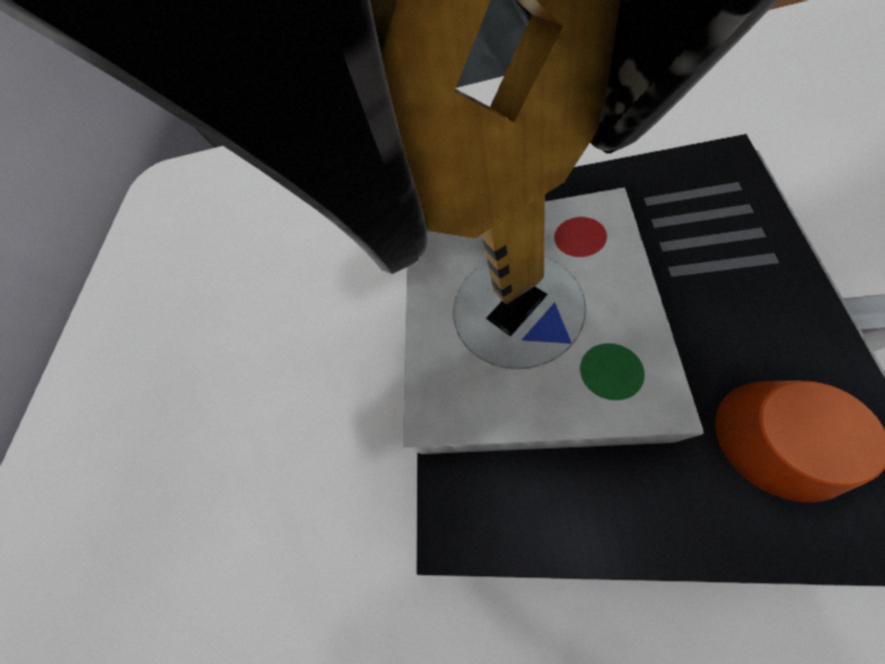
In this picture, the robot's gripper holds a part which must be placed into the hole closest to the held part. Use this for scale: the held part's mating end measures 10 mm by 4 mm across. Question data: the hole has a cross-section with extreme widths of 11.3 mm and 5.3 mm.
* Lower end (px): x=519, y=291
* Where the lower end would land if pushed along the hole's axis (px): x=520, y=307
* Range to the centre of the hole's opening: 8.2 cm

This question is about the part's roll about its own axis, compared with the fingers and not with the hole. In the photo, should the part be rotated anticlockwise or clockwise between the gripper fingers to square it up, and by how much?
It should be rotated 3° clockwise between the fingers.

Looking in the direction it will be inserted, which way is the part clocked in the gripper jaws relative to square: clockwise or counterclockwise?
Counterclockwise
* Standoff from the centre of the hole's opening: 7.4 mm
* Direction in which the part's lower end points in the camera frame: [0.25, 0.46, 0.85]
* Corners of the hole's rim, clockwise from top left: x=522, y=281, x=543, y=294, x=510, y=332, x=489, y=318

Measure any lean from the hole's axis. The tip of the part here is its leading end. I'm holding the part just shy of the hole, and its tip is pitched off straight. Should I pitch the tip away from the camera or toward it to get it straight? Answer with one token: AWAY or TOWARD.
AWAY
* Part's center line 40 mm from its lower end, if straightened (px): x=511, y=106

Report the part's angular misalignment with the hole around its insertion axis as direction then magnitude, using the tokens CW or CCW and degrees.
CW 15

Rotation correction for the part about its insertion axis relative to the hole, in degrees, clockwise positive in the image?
-15

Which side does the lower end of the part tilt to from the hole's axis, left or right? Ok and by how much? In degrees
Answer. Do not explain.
Right, 2°

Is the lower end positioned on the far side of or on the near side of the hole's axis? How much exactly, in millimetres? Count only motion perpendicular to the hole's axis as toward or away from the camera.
Near side, 0.3 mm

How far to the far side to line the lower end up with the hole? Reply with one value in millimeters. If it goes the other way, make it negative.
0.3
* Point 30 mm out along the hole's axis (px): x=510, y=216
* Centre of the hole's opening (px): x=516, y=306
